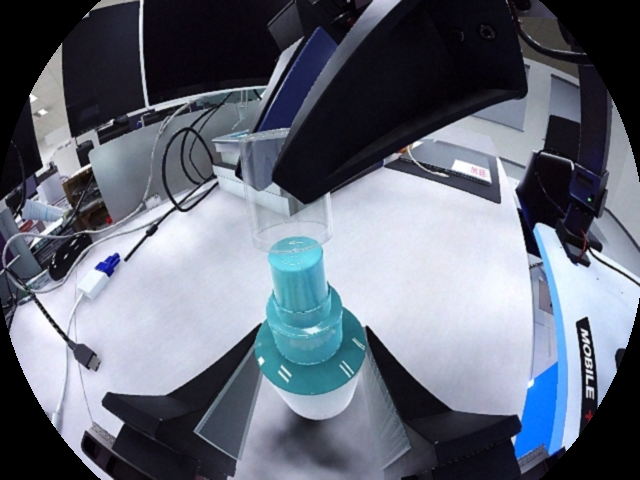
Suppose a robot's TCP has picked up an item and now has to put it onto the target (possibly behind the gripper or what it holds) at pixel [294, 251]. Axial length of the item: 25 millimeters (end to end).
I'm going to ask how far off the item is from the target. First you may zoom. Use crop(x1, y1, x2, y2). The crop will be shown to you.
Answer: crop(170, 80, 410, 320)
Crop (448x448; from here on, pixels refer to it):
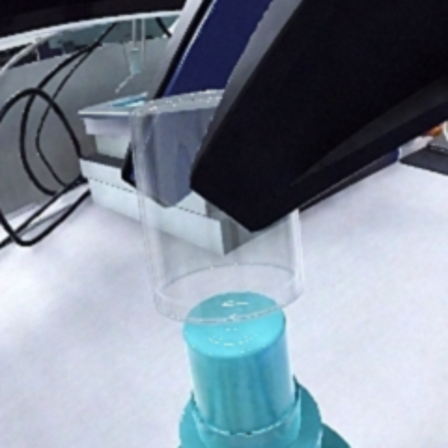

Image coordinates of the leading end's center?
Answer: [228, 289]

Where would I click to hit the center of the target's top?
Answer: [233, 319]

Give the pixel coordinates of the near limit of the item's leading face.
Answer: [232, 323]

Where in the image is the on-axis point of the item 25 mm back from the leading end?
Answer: [207, 99]

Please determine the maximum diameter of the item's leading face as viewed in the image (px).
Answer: 152 px

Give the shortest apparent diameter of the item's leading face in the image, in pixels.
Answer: 58 px

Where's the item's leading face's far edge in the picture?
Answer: [225, 265]

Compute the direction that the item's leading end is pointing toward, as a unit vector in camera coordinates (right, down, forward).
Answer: [0.07, 0.91, 0.40]

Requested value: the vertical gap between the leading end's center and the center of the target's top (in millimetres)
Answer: 3.9 mm

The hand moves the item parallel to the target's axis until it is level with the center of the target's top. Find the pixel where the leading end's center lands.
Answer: [231, 312]

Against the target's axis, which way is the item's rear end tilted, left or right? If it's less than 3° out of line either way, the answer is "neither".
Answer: neither

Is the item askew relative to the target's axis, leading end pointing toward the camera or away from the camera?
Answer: toward

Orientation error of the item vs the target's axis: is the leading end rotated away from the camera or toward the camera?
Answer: toward

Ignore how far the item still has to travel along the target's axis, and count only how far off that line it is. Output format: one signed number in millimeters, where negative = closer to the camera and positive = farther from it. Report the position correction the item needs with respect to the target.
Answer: -1.7

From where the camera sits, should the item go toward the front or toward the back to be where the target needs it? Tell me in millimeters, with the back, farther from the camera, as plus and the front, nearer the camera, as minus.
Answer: -1.7 mm

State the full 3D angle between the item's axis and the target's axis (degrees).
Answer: 12°
